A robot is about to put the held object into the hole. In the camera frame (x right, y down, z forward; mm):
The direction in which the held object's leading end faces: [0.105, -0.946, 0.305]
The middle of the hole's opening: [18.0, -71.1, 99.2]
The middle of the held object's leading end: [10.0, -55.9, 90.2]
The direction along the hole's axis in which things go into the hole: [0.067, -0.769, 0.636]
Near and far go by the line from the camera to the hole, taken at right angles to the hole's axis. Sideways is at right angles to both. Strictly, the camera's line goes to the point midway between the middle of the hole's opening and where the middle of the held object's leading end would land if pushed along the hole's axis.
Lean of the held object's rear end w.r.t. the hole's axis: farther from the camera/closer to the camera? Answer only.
Farther
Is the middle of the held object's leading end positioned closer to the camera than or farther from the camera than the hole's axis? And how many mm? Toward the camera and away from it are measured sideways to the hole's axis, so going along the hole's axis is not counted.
Farther, 1 mm
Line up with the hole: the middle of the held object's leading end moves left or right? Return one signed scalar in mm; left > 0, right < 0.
-7
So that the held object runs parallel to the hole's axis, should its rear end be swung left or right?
Right
